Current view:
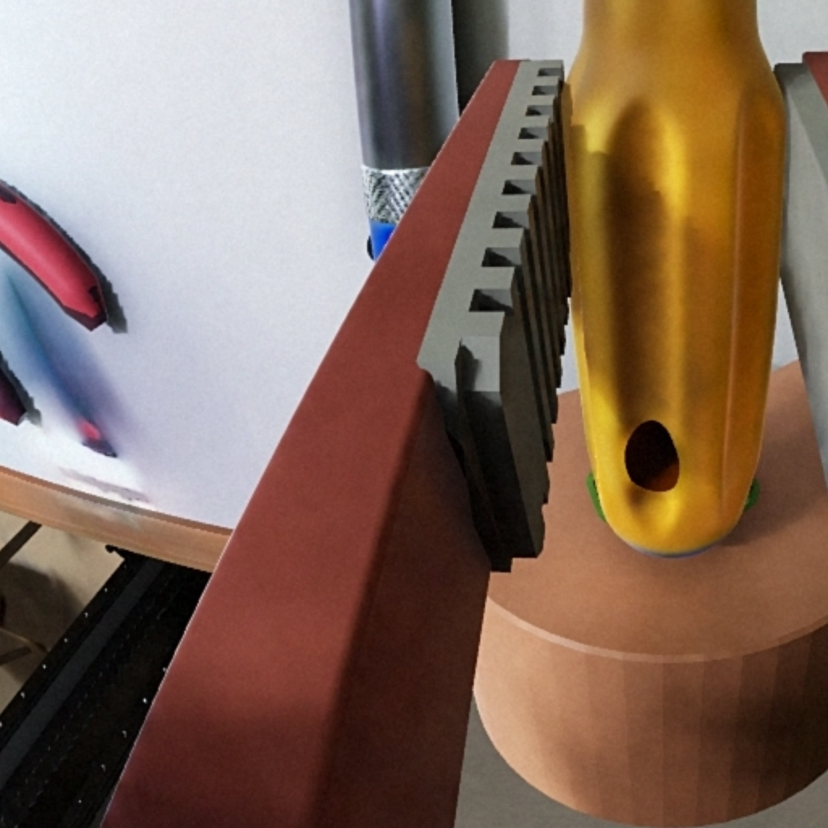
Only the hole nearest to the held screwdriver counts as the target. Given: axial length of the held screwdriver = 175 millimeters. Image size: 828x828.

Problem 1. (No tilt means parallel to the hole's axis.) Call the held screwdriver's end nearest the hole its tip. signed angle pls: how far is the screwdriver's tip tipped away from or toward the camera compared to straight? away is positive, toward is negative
+7.4°
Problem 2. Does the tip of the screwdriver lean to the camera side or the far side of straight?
It leans to the far side, by 7.4°.
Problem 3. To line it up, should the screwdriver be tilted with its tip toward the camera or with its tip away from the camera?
Tilt it 7.4° with its tip toward the camera.
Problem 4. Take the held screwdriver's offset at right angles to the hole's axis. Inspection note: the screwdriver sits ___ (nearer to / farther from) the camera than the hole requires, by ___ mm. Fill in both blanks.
Nearer to, 12 mm
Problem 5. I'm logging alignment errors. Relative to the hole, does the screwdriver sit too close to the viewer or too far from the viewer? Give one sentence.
It sits too close to the viewer.
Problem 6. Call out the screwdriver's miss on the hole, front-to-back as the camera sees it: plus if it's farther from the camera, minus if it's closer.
-12 mm
